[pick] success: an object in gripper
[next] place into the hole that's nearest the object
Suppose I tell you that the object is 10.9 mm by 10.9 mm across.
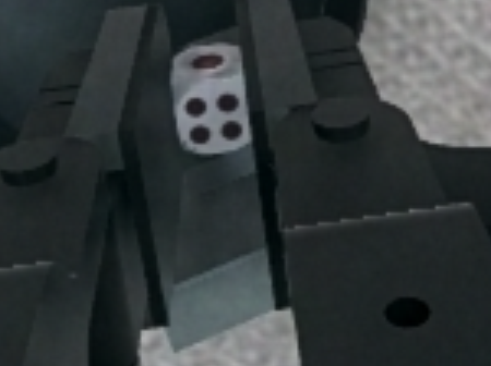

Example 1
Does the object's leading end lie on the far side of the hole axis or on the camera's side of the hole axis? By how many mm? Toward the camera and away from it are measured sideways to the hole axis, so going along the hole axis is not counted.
far side, 0.2 mm

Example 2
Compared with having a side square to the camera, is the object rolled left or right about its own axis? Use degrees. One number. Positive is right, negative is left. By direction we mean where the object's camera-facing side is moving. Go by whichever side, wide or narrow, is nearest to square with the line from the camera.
-3

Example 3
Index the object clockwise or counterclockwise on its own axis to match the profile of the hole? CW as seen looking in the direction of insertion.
counterclockwise

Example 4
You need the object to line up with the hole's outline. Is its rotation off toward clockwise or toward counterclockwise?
It's off toward clockwise.

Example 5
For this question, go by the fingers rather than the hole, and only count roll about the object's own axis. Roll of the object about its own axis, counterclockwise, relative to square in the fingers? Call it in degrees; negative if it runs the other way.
0

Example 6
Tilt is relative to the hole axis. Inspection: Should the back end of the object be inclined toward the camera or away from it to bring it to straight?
The back end should be inclined 9° toward the camera.

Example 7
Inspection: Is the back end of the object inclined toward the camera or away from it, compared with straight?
The back end is inclined 9° away from the camera.

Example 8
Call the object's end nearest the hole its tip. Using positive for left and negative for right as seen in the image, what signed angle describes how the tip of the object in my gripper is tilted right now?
8°

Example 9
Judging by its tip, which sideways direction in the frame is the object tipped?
Left

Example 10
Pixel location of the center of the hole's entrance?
[224, 148]

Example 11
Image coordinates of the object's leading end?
[218, 132]

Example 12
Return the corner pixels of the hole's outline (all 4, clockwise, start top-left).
[170, 137], [254, 105], [282, 160], [192, 197]

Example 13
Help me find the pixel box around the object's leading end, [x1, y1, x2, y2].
[177, 106, 260, 160]

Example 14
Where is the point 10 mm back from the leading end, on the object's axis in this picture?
[208, 68]

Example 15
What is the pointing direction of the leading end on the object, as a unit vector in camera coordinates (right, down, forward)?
[0.11, 0.93, 0.35]

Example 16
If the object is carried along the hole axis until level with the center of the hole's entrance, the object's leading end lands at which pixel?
[223, 148]
